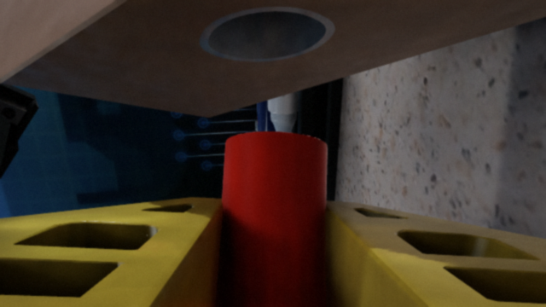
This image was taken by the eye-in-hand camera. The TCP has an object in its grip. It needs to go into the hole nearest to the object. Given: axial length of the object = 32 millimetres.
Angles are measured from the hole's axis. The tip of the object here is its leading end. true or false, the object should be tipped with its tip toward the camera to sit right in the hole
true

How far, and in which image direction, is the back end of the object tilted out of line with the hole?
7° to the left

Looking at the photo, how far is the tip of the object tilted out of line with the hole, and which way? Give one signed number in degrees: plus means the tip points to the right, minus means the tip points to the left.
7°

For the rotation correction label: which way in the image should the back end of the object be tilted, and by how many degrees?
Right, 7°
